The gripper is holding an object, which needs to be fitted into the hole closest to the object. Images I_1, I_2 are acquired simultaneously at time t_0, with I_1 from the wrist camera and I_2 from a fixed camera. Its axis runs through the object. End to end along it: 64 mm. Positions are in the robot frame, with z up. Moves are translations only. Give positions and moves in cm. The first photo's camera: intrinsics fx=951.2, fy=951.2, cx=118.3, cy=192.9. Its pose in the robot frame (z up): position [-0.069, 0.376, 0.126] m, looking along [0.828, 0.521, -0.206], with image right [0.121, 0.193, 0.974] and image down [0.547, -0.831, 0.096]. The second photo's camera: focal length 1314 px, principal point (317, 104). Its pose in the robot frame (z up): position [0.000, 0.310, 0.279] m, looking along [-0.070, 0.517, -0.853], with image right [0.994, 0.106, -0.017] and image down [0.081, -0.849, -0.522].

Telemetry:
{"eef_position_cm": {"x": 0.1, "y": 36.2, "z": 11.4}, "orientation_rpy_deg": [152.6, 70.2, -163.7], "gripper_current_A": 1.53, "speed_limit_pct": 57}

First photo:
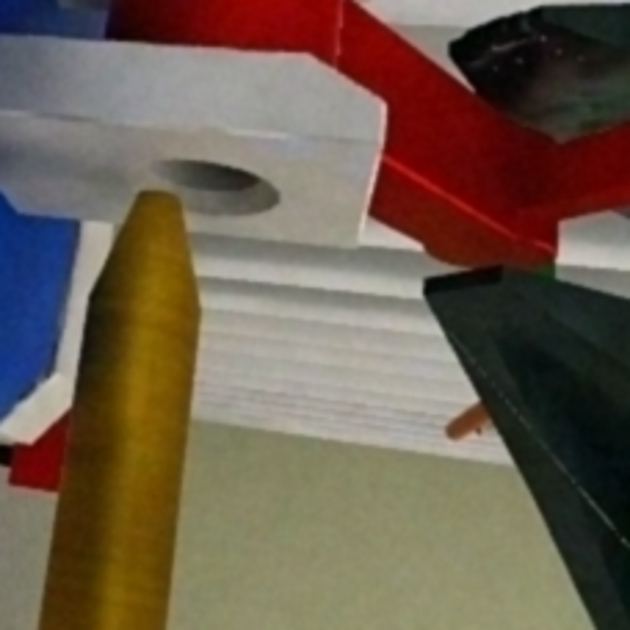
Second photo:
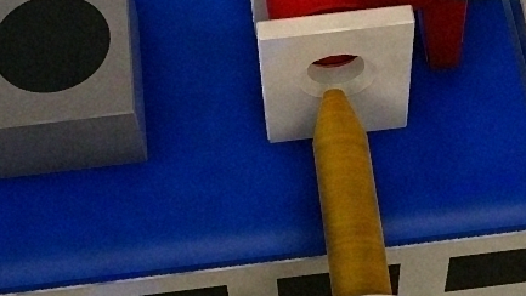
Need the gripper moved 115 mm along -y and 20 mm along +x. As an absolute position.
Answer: {"x": 2.1, "y": 24.7, "z": 11.4}
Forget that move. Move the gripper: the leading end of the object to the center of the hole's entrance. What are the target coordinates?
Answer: {"x": 0.1, "y": 36.4, "z": 11.7}
